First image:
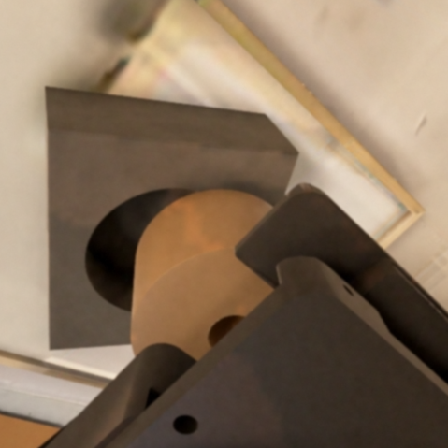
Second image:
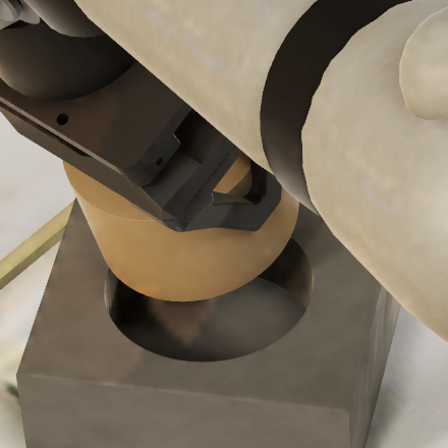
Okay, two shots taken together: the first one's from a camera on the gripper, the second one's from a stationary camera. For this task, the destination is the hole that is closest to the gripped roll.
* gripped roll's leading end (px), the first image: (217, 264)
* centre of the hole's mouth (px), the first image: (166, 257)
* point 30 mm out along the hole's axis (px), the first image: (182, 304)
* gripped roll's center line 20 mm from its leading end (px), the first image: (222, 290)
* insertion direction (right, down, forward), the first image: [-0.29, -0.66, 0.70]
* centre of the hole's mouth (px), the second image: (208, 285)
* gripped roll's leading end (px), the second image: (198, 216)
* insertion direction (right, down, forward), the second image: [0.05, 0.70, 0.71]
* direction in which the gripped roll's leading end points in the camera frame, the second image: [0.22, 0.55, 0.81]
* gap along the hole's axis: 13.2 mm
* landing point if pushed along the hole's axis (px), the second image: (201, 245)
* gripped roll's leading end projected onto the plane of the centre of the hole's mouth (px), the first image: (208, 246)
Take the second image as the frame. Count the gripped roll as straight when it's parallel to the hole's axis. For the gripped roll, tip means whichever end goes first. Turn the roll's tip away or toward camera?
toward
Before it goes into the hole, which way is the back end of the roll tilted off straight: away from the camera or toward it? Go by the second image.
The back end is tilted 9° toward the camera.
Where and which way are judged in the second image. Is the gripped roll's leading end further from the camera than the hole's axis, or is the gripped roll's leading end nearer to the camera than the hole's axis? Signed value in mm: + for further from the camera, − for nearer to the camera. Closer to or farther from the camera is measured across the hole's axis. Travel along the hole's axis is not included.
19.3
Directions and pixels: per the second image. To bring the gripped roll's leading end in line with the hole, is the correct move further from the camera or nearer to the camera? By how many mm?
19.3 mm nearer
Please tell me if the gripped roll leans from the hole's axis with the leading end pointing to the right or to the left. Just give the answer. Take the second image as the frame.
right
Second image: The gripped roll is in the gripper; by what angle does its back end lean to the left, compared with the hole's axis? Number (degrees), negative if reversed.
10
